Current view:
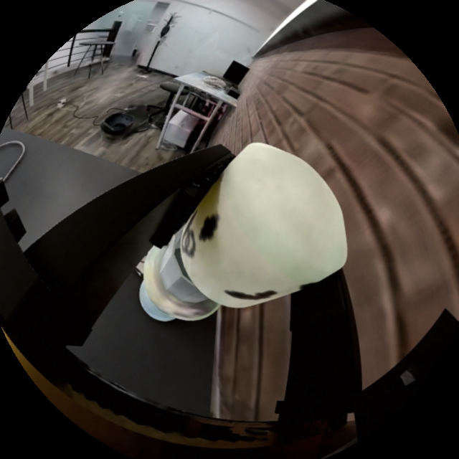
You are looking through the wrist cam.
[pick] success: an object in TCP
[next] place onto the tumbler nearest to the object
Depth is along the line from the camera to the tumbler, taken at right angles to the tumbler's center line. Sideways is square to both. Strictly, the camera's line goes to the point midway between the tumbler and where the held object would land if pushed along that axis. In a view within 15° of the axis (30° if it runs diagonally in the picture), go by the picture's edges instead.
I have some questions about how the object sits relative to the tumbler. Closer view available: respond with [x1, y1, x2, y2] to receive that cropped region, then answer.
[110, 140, 350, 380]
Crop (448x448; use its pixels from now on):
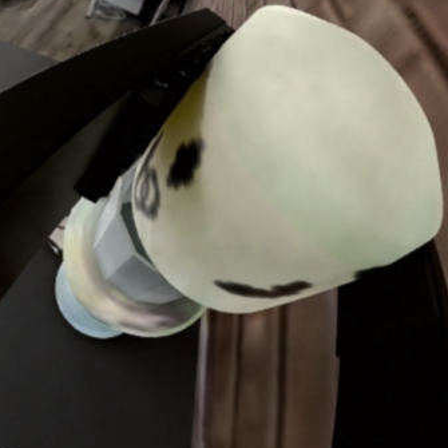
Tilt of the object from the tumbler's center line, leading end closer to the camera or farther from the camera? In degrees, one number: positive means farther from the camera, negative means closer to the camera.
0
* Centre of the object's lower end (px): (232, 209)
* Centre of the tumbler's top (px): (192, 211)
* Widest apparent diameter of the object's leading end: 203 px
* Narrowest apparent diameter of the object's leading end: 159 px
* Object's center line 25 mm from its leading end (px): (282, 172)
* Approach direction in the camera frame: [-0.50, 0.47, 0.72]
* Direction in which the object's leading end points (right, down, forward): [-0.50, 0.48, 0.72]
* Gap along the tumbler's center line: 23.1 mm
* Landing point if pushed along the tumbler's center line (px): (200, 232)
